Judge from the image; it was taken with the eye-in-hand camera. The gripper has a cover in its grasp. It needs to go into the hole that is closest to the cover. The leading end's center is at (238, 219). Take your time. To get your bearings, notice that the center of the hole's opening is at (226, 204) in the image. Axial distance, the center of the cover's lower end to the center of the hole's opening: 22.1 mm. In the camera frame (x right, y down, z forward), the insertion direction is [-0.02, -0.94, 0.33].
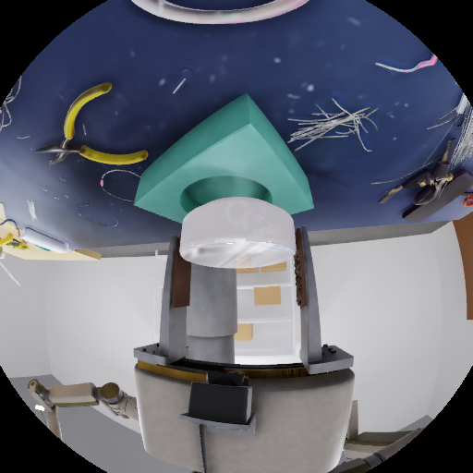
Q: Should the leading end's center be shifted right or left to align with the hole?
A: Left
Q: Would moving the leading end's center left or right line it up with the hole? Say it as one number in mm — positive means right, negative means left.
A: -9.5
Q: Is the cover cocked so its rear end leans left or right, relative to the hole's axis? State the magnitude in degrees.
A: Left, 1°
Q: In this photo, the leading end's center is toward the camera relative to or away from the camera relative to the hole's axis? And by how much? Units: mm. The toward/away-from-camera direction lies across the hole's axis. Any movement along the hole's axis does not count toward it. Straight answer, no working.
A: Toward, 17.1 mm
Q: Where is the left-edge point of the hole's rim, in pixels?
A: (180, 205)
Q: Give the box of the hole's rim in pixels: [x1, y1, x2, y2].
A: [179, 175, 272, 222]
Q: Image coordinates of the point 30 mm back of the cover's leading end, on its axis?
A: (238, 259)
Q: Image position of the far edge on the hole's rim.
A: (227, 222)
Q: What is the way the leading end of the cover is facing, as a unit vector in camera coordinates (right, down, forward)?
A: [0.00, -0.94, 0.34]
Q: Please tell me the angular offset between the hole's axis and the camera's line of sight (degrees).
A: 61°
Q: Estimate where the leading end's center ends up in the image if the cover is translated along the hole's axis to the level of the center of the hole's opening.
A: (237, 193)
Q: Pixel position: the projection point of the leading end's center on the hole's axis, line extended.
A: (226, 228)
